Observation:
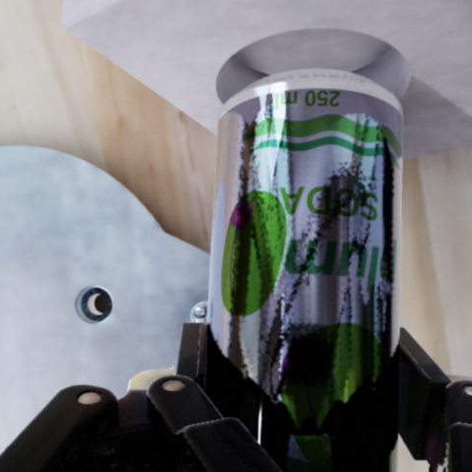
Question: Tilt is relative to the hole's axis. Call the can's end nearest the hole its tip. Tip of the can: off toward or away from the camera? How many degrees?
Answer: Toward, 4°
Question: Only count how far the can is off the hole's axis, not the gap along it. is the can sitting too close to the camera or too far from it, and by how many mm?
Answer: too far from the camera, 3.7 mm
